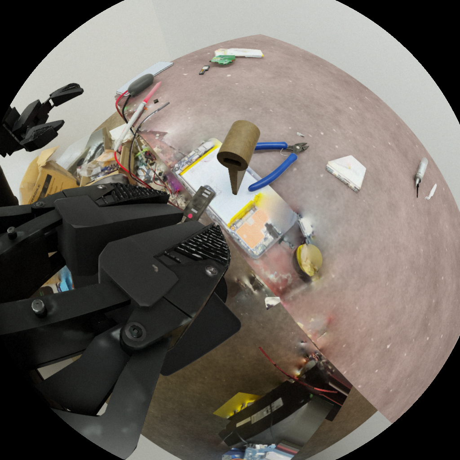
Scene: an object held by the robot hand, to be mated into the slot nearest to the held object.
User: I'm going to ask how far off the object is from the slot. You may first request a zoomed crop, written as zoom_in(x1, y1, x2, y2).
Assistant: zoom_in(170, 140, 280, 250)
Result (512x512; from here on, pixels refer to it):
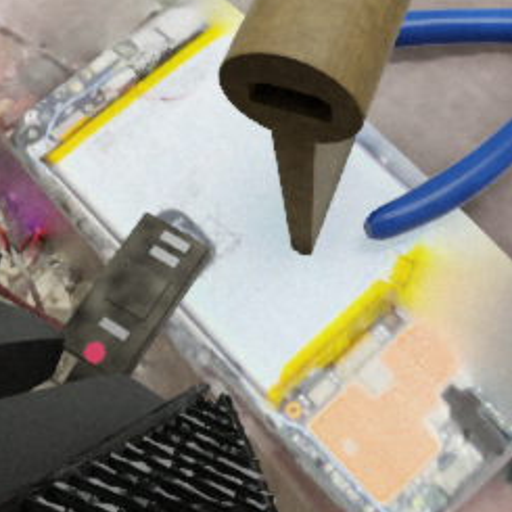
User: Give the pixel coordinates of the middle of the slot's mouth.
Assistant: [289, 100]
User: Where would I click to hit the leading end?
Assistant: [179, 232]
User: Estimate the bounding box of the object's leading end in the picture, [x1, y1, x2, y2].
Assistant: [146, 210, 213, 255]
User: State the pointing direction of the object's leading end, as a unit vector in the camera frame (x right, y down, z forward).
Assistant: [0.54, -0.83, 0.13]
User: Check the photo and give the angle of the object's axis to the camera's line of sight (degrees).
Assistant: 76
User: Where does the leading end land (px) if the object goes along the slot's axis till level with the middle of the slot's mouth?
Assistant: [247, 81]
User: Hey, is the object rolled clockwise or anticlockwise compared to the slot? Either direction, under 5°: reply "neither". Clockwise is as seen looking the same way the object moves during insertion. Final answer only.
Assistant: neither
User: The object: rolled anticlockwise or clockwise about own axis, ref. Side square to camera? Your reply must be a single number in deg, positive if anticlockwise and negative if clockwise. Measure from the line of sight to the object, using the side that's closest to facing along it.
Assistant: 20
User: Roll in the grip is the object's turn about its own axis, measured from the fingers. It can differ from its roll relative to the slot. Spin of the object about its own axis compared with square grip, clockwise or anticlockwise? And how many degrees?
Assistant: 0°
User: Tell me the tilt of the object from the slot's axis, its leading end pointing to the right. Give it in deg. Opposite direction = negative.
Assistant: 12
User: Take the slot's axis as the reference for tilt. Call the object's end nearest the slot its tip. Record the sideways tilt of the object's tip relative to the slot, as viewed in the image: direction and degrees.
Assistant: Right, 12°
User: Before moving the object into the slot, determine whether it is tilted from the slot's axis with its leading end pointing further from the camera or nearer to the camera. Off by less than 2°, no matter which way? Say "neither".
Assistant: nearer
